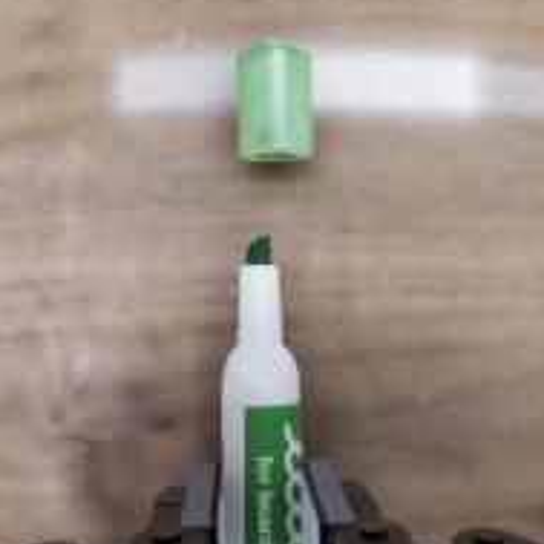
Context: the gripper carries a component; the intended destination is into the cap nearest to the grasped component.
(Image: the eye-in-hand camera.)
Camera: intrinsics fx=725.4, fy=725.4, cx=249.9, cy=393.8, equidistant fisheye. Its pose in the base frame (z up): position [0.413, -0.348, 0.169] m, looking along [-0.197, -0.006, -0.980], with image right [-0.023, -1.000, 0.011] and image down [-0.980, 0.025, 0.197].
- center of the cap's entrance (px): (276, 156)
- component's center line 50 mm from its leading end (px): (266, 471)
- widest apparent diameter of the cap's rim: 43 px
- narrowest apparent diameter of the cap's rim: 6 px
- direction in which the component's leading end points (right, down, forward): [-0.02, -1.00, -0.10]
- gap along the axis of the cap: 17.4 mm
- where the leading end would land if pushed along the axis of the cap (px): (260, 152)
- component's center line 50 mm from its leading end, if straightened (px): (266, 466)

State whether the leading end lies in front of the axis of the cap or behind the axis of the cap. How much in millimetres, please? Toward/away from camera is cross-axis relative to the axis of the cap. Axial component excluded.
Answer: Unclear from this view: probably between 20.0 mm in front and 0.0 mm. A closer look or another angle would help.

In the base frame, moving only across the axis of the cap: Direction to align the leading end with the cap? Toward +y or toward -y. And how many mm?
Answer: -y, 3.6 mm

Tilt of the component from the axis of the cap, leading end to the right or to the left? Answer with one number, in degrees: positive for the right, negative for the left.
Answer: 0

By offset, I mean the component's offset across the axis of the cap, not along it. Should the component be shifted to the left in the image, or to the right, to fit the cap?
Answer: It should be shifted to the right.

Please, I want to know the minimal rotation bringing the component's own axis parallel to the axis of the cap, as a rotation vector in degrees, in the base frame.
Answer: [0, -5, 0]

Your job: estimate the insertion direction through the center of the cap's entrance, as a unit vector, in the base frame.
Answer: [1.00, 0.00, -0.01]
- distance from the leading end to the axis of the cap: 7.8 mm
